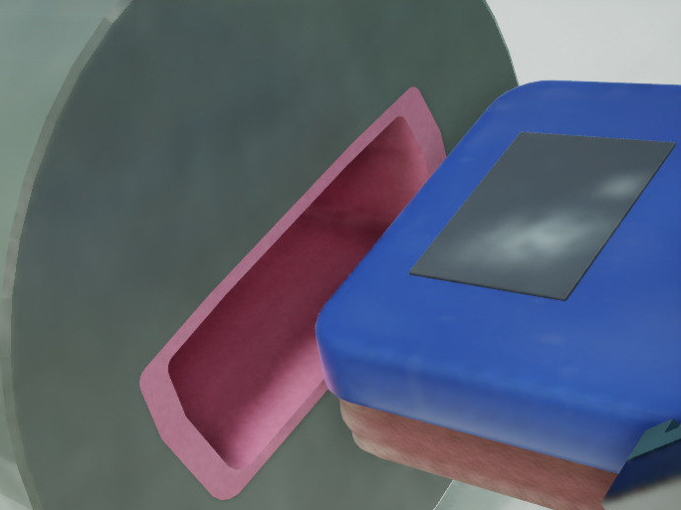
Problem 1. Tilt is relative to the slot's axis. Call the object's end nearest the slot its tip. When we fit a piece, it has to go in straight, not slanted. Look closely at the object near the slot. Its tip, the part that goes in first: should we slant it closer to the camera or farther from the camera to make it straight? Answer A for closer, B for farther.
B
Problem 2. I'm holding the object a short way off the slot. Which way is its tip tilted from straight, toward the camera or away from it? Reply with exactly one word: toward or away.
toward
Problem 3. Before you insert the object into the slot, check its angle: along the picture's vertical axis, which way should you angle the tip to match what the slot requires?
Up
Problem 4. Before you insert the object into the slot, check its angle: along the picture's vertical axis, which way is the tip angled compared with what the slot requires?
Down
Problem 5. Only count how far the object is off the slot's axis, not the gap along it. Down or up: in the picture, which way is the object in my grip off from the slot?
up
